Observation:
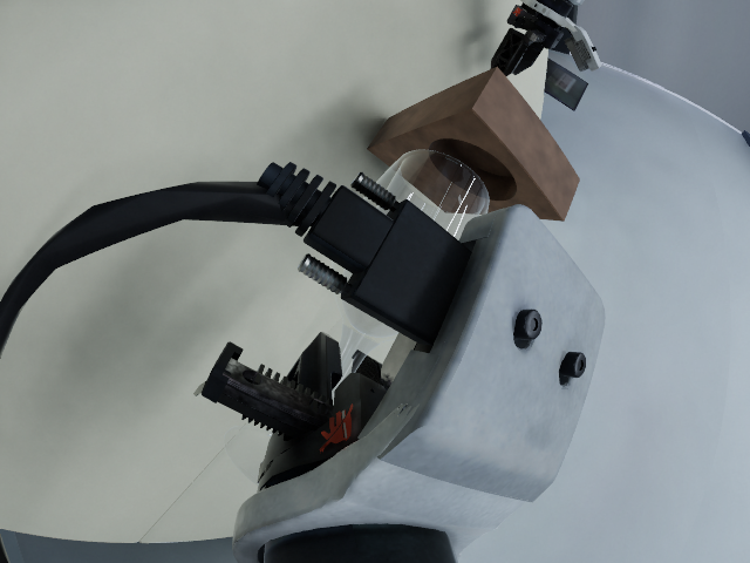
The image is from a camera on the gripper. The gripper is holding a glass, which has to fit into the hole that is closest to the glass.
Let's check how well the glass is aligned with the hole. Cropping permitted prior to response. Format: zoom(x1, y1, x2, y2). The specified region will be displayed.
zoom(220, 0, 640, 420)
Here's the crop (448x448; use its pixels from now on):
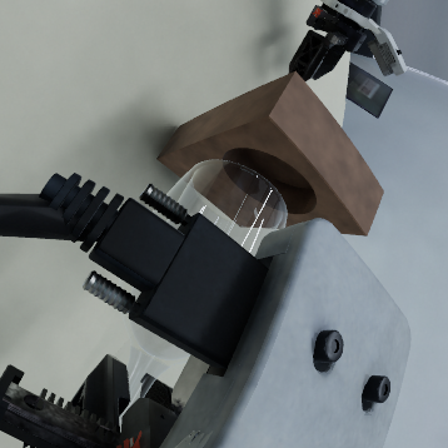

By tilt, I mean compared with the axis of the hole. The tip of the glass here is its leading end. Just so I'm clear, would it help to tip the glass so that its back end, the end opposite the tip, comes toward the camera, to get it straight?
No

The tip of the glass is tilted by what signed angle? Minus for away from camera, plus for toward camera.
-10°

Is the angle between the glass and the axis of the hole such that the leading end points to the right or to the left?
left

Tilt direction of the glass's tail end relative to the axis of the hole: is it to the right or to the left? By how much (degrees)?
2° right

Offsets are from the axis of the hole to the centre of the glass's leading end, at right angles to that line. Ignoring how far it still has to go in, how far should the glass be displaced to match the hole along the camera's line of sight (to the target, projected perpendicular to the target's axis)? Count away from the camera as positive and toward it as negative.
+33.0 mm

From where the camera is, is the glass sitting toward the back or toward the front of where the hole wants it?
front

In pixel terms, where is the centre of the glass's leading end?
(237, 197)

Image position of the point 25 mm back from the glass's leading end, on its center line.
(217, 233)

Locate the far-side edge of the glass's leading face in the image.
(226, 220)

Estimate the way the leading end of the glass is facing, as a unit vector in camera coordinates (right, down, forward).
[0.48, -0.85, 0.21]

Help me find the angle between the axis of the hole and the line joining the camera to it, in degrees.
63

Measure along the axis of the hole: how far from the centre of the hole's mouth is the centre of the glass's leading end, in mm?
34.3 mm

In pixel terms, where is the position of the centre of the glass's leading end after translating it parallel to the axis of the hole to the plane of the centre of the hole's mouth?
(263, 151)
